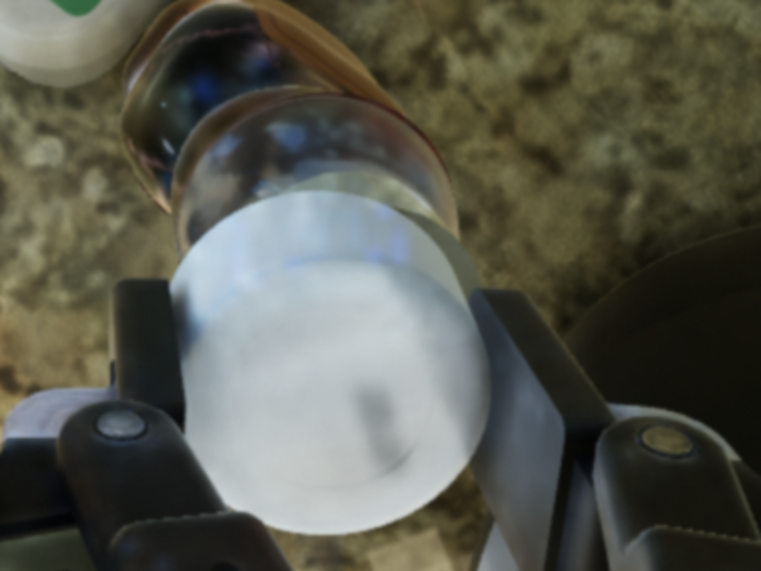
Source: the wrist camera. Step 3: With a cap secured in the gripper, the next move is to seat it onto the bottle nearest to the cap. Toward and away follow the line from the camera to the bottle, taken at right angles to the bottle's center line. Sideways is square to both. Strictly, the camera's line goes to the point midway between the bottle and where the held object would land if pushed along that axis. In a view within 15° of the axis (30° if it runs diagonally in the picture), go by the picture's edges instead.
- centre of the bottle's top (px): (366, 317)
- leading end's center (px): (311, 331)
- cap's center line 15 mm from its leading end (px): (326, 386)
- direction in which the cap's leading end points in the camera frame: [0.03, -0.31, 0.95]
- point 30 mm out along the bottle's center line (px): (423, 417)
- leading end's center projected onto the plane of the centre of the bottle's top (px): (289, 285)
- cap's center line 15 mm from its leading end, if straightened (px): (335, 383)
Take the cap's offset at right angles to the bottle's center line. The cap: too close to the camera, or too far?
Too close
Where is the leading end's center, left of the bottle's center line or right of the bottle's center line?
left
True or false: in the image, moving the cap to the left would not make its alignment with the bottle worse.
False
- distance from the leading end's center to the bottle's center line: 13.0 mm
